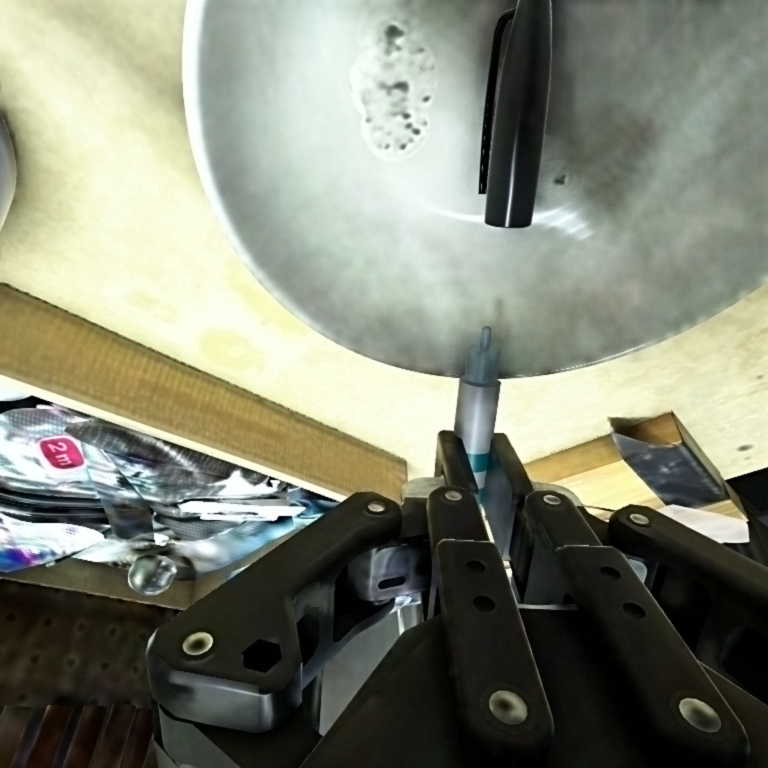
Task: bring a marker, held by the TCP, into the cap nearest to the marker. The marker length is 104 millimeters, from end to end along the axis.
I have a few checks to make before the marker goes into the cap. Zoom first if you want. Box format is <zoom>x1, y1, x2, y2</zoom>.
<zoom>340, 130, 660, 450</zoom>
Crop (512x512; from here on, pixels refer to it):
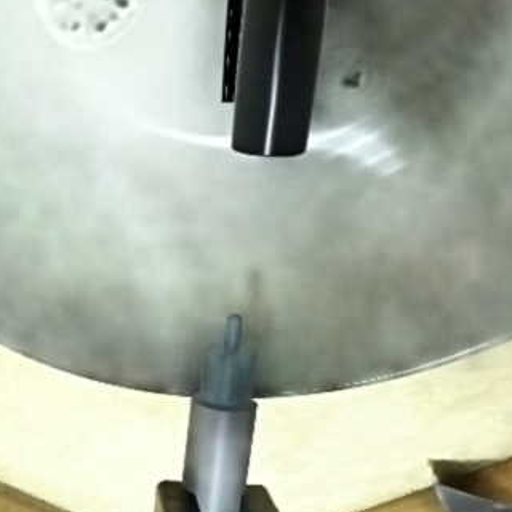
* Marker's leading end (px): (235, 313)
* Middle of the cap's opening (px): (267, 150)
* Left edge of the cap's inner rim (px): (234, 148)
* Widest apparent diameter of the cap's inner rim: 66 px
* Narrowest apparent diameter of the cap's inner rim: 11 px
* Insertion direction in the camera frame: [0.01, -0.89, -0.45]
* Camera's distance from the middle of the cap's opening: 14.9 cm
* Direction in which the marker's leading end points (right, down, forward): [0.06, -0.95, -0.32]
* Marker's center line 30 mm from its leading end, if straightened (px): (219, 457)
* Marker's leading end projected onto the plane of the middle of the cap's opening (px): (253, 151)

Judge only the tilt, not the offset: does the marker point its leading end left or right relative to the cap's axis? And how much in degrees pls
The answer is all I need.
Right, 1 degree

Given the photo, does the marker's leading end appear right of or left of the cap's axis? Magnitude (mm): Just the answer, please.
Left, 2 mm

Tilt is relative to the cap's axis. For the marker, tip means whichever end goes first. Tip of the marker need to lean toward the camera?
Yes

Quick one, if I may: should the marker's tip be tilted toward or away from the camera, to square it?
Toward
